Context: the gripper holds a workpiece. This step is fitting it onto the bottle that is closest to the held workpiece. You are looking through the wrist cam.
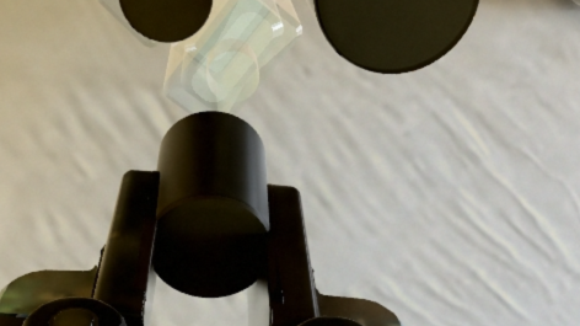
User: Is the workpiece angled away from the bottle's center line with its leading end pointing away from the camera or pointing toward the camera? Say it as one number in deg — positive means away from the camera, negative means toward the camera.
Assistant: -7.1
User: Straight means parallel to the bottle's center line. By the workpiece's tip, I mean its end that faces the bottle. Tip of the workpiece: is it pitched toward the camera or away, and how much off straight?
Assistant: Toward, 7.1°
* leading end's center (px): (212, 159)
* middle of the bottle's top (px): (233, 77)
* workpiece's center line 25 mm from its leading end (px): (210, 241)
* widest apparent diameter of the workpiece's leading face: 107 px
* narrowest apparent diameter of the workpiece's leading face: 92 px
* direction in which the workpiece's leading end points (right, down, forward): [-0.05, -0.58, 0.81]
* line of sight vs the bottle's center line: 17.1 deg
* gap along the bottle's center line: 49.0 mm
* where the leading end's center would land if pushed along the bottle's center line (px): (212, 77)
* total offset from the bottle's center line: 4.8 mm
